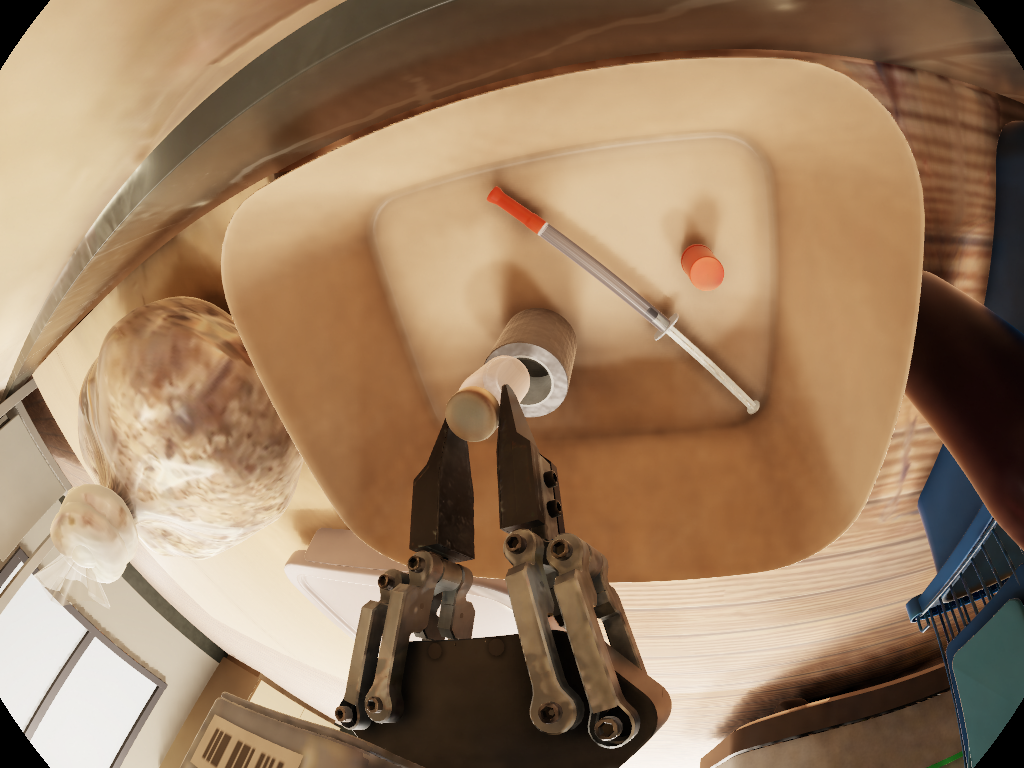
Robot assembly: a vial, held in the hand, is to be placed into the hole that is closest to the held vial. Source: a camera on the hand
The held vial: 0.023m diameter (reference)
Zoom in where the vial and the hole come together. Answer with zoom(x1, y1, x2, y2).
zoom(430, 330, 620, 520)
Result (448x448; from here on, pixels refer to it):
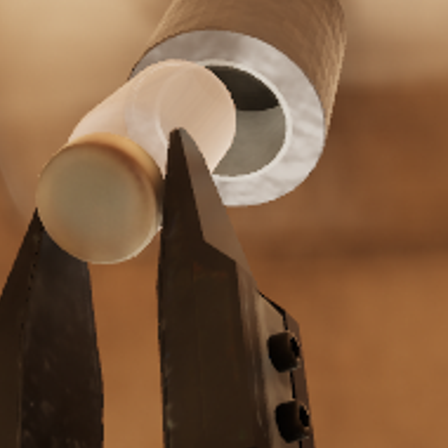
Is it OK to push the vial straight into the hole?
Not yet. Swing the vial's back end 6.1 degrees right and 13.8 degrees to the far side, pivoting on its leading end. Move the vial 8.2 mm right. Then guide it straight in.
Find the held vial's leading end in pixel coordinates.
(181, 114)
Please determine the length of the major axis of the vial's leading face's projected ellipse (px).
115
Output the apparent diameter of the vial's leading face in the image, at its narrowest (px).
106
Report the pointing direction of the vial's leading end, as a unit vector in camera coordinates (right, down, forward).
[0.24, -0.28, 0.93]
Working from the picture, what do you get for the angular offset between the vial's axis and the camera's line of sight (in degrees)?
21.4
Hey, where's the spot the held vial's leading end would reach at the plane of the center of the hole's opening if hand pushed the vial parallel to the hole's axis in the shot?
(184, 107)
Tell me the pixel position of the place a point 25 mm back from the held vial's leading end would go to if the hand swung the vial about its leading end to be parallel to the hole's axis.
(147, 185)
